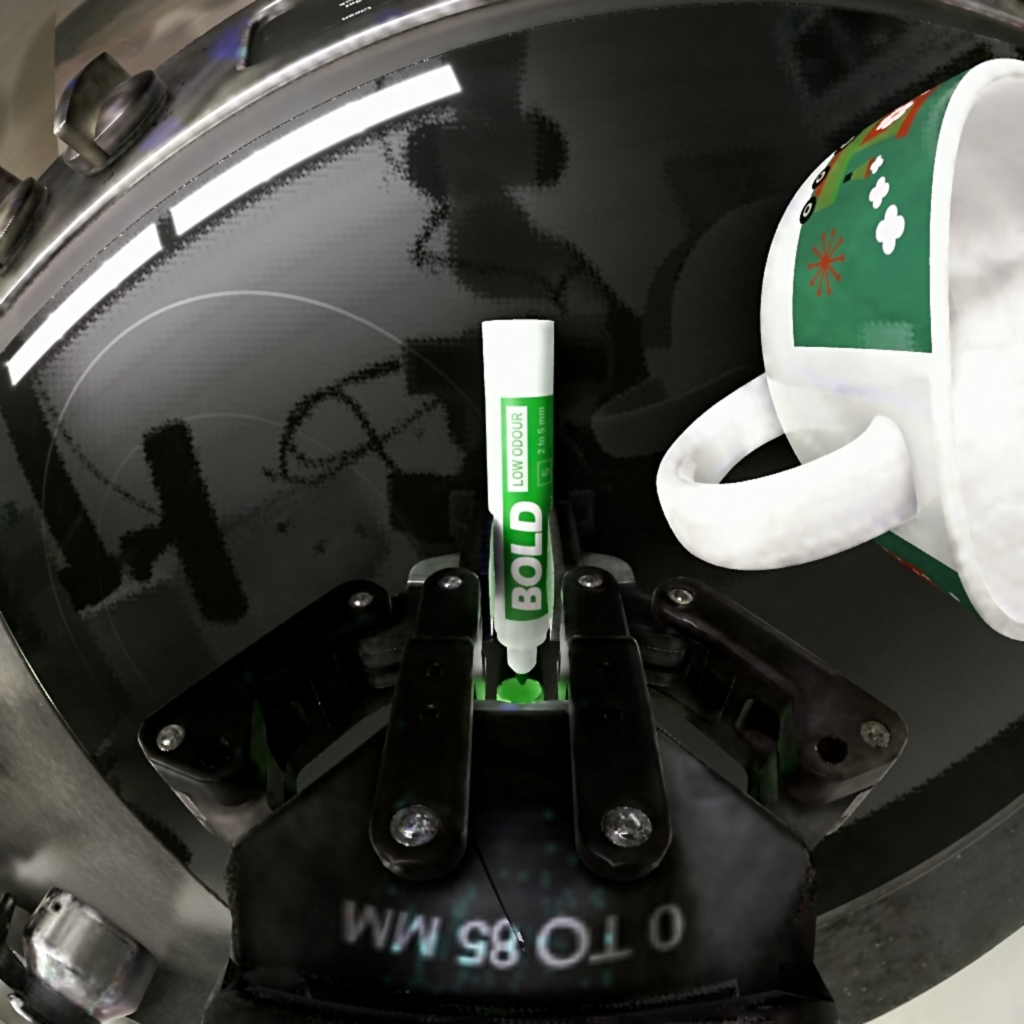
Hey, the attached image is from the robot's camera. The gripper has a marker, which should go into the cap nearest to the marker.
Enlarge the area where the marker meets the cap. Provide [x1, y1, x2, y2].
[480, 600, 600, 720]
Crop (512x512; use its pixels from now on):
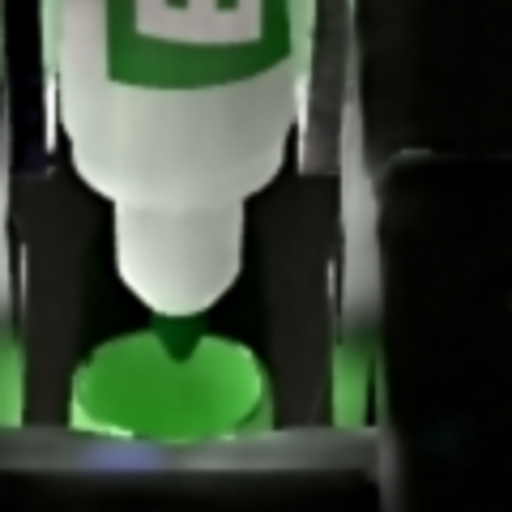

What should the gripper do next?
Move the marker 3 mm nearer to the camera. Then slide it straight in.
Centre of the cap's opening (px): [171, 384]
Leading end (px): [179, 356]
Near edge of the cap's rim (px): [171, 439]
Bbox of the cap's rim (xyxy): [81, 332, 260, 439]
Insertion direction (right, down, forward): [0.01, 0.95, 0.30]
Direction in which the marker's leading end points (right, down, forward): [0.02, 0.94, 0.33]
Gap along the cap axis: 1 mm
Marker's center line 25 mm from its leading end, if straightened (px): [180, 80]
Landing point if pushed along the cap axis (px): [179, 364]
